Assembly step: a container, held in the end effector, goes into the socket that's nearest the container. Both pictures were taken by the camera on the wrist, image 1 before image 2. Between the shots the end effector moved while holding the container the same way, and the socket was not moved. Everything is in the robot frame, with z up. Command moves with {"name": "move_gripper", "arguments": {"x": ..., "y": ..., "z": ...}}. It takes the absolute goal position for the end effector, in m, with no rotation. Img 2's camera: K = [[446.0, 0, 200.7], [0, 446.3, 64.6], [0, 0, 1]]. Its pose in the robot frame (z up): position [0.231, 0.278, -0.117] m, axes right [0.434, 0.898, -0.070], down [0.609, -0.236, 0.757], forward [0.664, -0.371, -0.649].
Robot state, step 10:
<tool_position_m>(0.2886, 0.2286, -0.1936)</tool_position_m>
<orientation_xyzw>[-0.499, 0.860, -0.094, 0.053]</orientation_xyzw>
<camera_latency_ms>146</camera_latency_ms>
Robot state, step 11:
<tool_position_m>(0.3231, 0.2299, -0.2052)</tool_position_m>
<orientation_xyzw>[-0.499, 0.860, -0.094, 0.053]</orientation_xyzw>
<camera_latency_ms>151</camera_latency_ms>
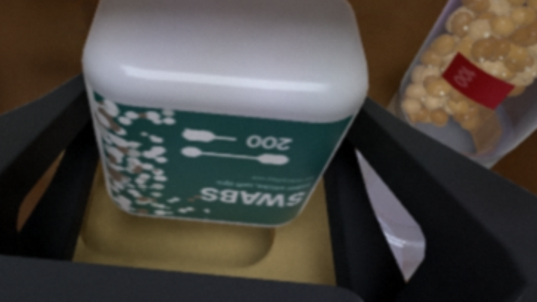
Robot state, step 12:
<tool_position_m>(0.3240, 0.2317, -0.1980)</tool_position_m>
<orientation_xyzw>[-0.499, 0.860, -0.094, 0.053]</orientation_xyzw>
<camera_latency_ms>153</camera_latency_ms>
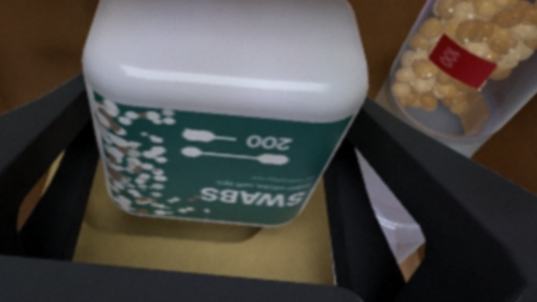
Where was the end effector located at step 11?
(0.3231, 0.2299, -0.2052)

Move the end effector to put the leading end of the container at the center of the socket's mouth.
{"name": "move_gripper", "arguments": {"x": 0.3291, "y": 0.2170, "z": -0.1967}}
